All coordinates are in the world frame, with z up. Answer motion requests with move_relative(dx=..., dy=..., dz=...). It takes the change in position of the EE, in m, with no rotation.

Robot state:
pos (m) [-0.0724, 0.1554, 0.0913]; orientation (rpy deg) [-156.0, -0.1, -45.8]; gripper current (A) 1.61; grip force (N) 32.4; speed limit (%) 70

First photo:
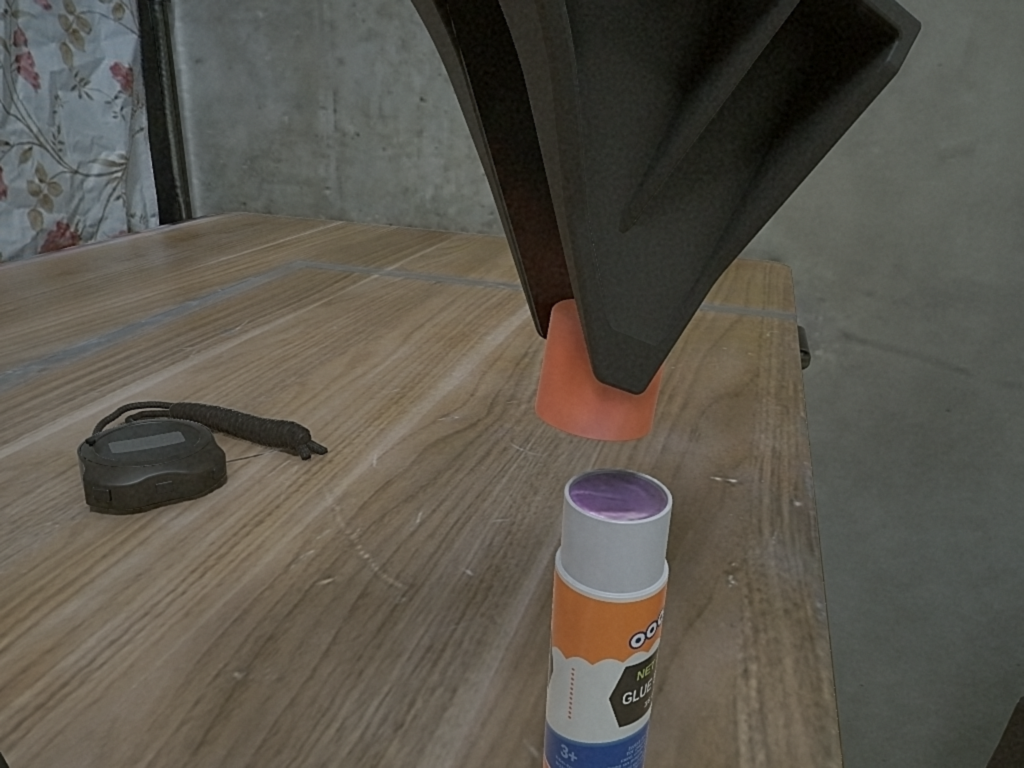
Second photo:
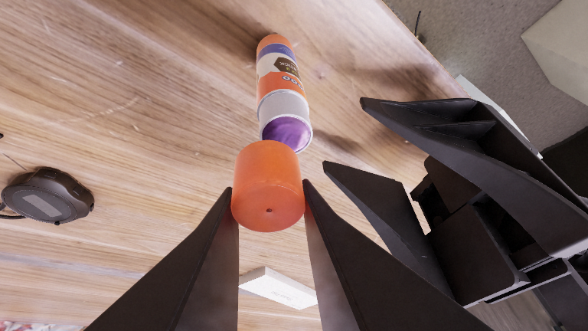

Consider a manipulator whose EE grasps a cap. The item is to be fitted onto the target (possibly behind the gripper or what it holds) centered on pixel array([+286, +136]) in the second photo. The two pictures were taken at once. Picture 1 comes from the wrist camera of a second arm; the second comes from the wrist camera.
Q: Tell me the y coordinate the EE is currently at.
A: 0.1554 m

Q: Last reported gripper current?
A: 1.61 A
